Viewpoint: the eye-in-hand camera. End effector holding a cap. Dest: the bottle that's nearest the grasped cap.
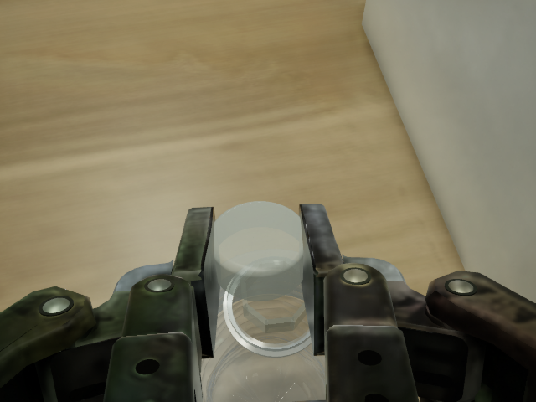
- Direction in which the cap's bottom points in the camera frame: [0.03, 0.72, 0.70]
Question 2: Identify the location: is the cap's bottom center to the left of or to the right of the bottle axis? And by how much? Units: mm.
Left, 4.5 mm
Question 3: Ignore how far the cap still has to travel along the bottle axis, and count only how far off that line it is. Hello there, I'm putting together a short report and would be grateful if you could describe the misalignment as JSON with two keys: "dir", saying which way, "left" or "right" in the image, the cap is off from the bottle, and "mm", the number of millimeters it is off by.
{"dir": "left", "mm": 4.5}
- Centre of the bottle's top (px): (276, 289)
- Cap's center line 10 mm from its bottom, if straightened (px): (259, 245)
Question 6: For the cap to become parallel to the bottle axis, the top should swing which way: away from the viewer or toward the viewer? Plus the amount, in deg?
Toward, 16°
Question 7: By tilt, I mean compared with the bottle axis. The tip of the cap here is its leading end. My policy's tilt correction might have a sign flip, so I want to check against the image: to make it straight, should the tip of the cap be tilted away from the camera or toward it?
The tip should be tilted away from the camera.
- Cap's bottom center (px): (259, 262)
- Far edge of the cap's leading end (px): (261, 226)
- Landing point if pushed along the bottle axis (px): (260, 272)
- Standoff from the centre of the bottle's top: 7.4 mm
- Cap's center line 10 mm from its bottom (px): (258, 236)
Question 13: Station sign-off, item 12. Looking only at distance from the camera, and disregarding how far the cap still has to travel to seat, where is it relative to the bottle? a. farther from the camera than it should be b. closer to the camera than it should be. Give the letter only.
a
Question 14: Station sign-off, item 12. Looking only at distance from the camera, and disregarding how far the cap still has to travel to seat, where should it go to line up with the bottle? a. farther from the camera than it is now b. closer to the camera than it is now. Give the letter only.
b
